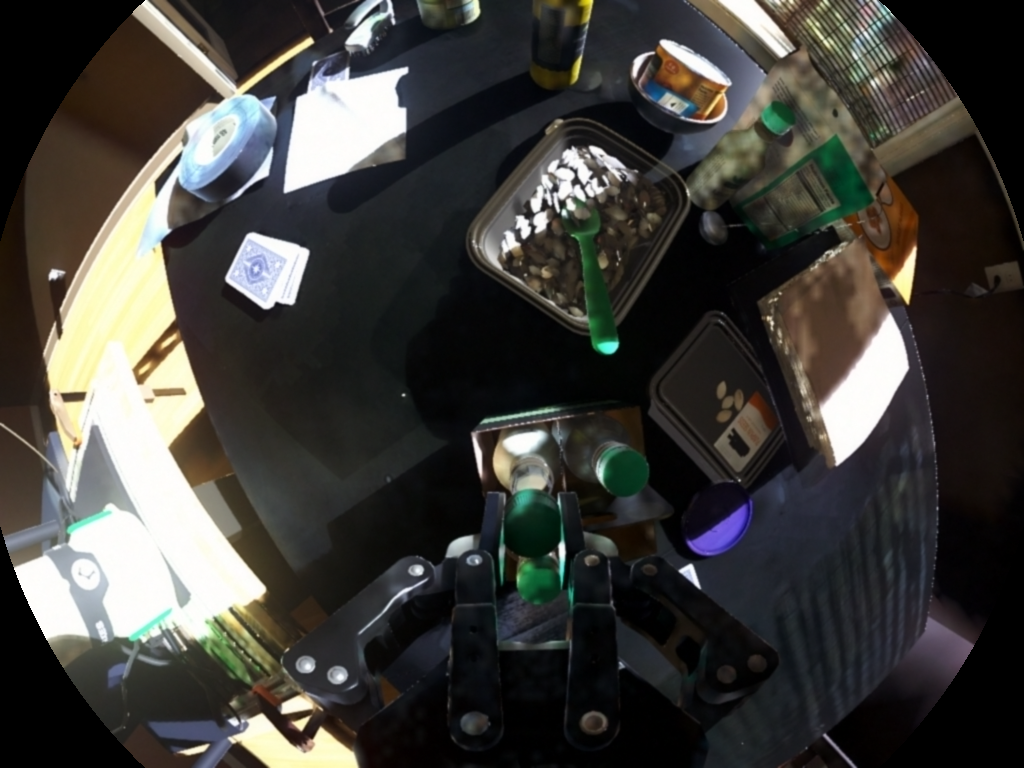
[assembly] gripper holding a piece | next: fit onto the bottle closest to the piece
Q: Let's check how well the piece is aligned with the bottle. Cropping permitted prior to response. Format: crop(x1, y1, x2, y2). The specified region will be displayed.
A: crop(480, 450, 600, 570)
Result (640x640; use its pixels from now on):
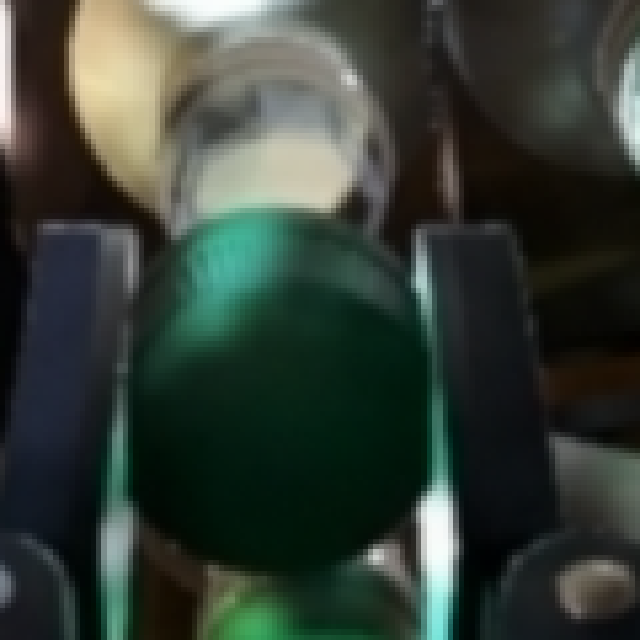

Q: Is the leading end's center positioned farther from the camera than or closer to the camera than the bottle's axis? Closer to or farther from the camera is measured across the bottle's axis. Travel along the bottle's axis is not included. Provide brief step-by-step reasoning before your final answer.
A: Leading end at [274, 345], bottle at [280, 219]
Gap along the axis ≈ 28.8 mm
Pushed straight on, it lands at [263, 236]
Its miss has a component of 14.7 px farther from the camera
Scale that way ≈ 9.8 px/mm
Offset = 14.7 / 9.8 = 1.5 mm
Answer: farther

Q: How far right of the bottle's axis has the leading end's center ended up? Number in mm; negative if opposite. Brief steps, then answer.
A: Leading end at [274, 345], bottle at [280, 219]
Gap along the axis ≈ 28.8 mm
Pushed straight on, it lands at [263, 236]
Its miss has a component of 19.0 px left
Scale that way ≈ 10.48 px/mm
Offset = 19.0 / 10.48 = 1.8 mm
Answer: -1.8

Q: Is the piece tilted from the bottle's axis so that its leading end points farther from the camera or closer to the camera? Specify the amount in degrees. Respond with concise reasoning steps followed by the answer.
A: If it were straight, the piece would be seen about 22° from end-on
It's seen about 24° from end-on
Its tail end leans 24 - 22 = 2° farther from the camera, so its leading end points closer to the camera
Answer: 2° closer

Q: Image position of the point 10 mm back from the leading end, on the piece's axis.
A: [276, 397]

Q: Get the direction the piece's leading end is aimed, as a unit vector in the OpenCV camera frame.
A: [0.04, -0.06, 1.00]

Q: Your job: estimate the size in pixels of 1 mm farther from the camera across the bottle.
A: 9.8

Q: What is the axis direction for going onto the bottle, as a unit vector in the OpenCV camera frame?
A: [0.01, -0.02, 1.00]

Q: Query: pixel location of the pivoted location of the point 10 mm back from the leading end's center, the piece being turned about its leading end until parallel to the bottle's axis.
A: [279, 392]
